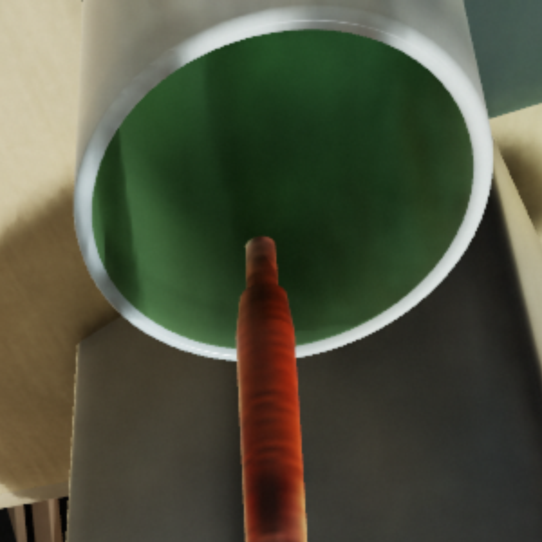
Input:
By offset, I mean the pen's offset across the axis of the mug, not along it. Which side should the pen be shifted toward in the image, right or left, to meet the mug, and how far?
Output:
Right, 4.0 mm
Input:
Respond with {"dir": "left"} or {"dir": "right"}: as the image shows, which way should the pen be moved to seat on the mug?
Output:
{"dir": "right"}
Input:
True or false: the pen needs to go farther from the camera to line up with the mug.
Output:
False
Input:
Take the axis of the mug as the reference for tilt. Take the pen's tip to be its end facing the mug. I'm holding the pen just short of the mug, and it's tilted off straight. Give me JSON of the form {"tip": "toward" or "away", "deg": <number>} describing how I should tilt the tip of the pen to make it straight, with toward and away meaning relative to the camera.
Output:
{"tip": "away", "deg": 8}
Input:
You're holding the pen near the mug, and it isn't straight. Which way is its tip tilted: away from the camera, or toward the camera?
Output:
toward
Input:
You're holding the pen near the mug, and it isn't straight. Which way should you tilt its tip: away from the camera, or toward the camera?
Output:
away
